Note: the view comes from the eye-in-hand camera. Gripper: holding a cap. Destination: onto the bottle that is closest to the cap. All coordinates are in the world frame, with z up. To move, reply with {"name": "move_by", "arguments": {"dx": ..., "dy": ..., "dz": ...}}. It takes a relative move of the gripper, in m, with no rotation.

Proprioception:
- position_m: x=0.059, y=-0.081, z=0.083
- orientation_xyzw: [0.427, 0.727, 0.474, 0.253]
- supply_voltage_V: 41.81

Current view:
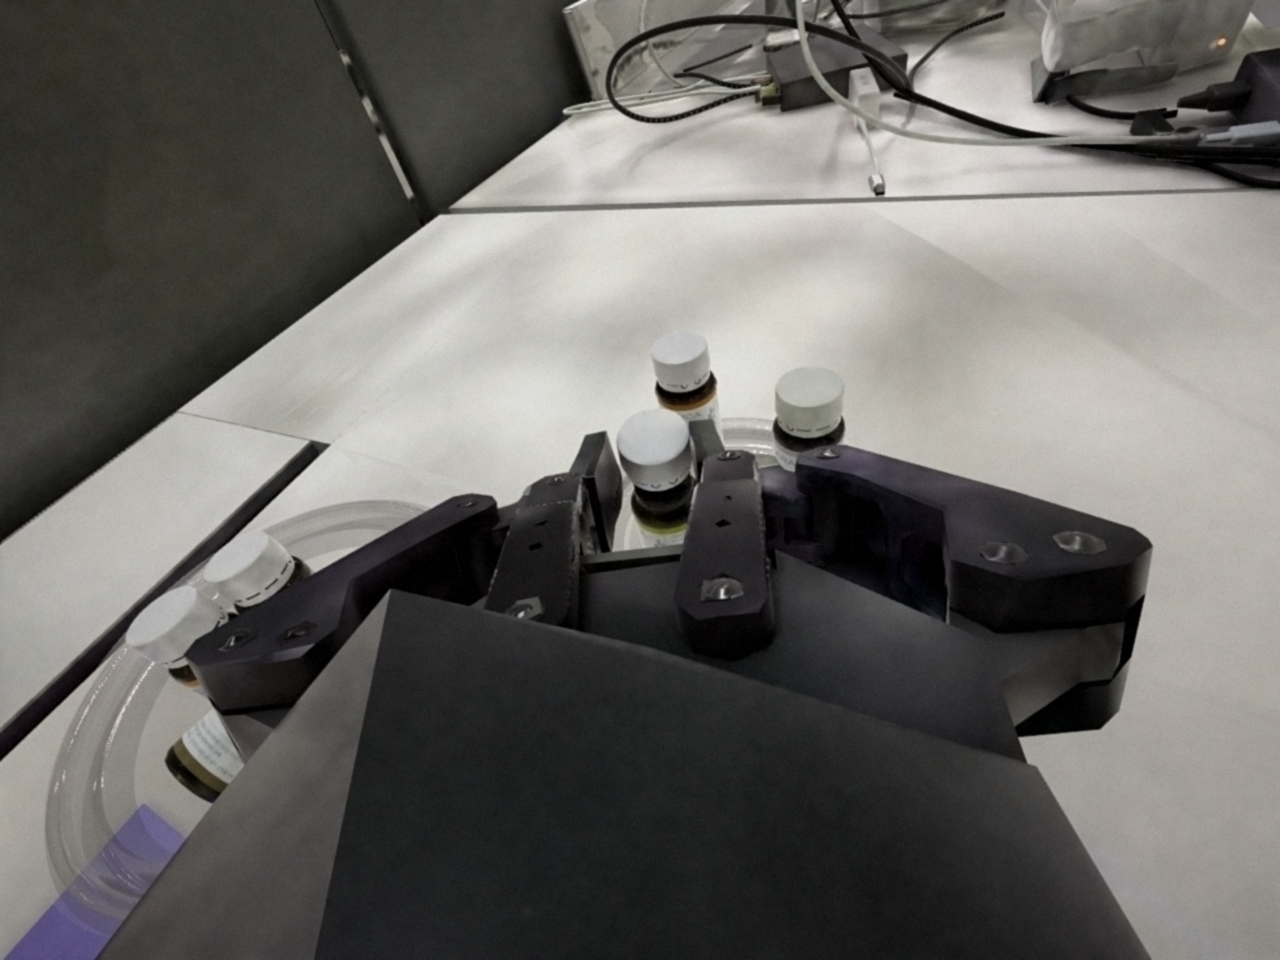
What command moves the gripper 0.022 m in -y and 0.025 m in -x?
{"name": "move_by", "arguments": {"dx": -0.025, "dy": -0.022, "dz": 0.000}}

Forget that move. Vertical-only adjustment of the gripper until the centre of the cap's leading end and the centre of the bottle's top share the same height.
{"name": "move_by", "arguments": {"dx": 0.000, "dy": 0.000, "dz": -0.007}}
